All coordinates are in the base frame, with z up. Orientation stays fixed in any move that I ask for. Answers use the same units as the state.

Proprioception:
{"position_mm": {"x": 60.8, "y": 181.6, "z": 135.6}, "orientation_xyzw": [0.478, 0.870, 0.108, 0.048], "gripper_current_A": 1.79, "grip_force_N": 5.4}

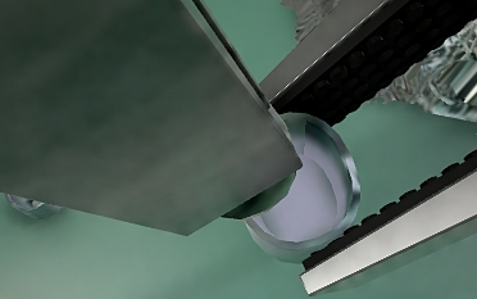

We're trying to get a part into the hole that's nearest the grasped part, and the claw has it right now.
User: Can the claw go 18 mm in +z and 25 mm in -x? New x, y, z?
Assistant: {"x": 35.8, "y": 181.6, "z": 153.6}

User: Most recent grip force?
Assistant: 5.4 N
